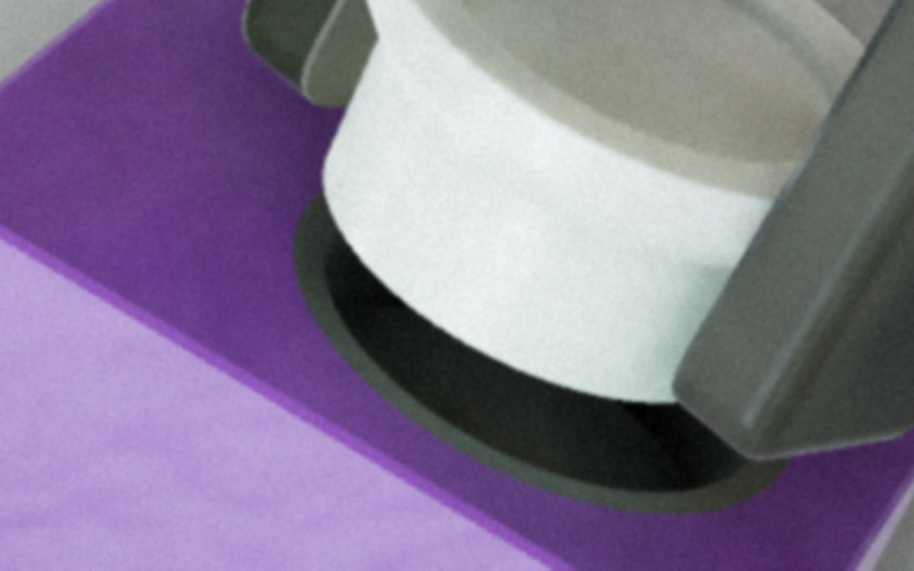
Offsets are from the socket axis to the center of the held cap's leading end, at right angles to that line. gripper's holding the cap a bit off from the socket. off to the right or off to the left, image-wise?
to the left

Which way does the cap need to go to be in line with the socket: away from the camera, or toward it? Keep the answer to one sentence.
It needs to go away from the camera.

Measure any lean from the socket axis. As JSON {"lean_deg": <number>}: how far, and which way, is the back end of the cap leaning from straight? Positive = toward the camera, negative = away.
{"lean_deg": -2}

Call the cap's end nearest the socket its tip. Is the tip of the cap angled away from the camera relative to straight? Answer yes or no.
no

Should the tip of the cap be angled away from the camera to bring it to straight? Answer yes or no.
yes
